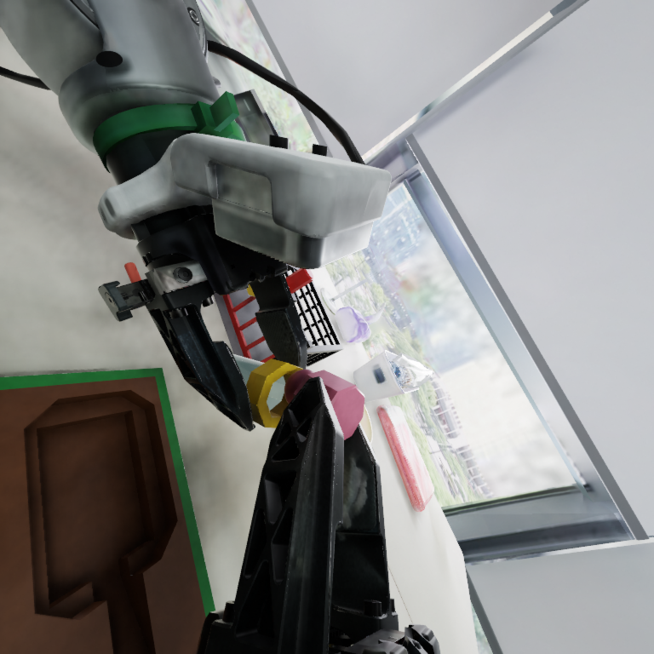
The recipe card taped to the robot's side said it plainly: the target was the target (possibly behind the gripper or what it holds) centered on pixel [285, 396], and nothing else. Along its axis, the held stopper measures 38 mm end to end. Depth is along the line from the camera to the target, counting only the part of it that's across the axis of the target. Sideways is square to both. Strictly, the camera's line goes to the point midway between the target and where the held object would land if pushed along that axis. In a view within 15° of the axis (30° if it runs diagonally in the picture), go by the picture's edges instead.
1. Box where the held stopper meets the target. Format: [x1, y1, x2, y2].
[240, 290, 400, 450]
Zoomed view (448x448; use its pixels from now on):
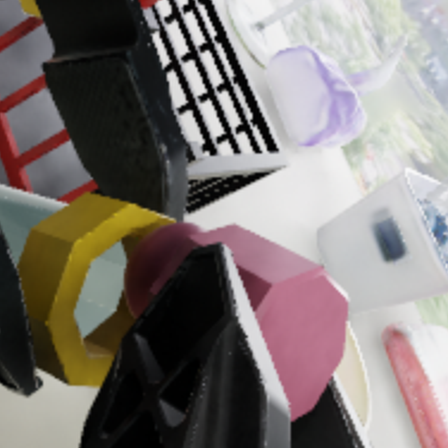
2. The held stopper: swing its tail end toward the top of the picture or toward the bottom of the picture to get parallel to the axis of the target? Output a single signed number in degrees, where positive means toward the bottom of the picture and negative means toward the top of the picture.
-9.5
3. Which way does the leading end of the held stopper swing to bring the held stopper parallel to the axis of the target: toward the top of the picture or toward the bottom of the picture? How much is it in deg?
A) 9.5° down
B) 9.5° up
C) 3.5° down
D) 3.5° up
A
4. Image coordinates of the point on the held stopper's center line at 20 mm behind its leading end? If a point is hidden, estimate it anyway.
(225, 308)
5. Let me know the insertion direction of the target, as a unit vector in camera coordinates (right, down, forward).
[-0.78, -0.09, 0.62]
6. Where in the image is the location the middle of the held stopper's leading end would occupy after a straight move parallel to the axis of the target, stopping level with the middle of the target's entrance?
(151, 264)
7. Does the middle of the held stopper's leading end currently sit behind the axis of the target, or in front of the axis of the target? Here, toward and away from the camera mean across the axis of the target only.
behind
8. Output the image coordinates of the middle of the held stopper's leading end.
(162, 268)
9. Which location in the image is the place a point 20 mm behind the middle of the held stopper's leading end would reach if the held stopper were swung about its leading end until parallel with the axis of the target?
(238, 293)
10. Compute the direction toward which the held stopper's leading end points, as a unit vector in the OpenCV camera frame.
[-0.66, -0.19, 0.72]
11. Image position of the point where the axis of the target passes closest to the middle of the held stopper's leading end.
(137, 301)
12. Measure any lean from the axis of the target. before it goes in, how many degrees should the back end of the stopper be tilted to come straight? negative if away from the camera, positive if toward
-5.5°
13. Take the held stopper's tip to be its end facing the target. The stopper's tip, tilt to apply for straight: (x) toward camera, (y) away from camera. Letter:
x
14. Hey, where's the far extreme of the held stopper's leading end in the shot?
(193, 281)
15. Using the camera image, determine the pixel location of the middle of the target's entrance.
(127, 297)
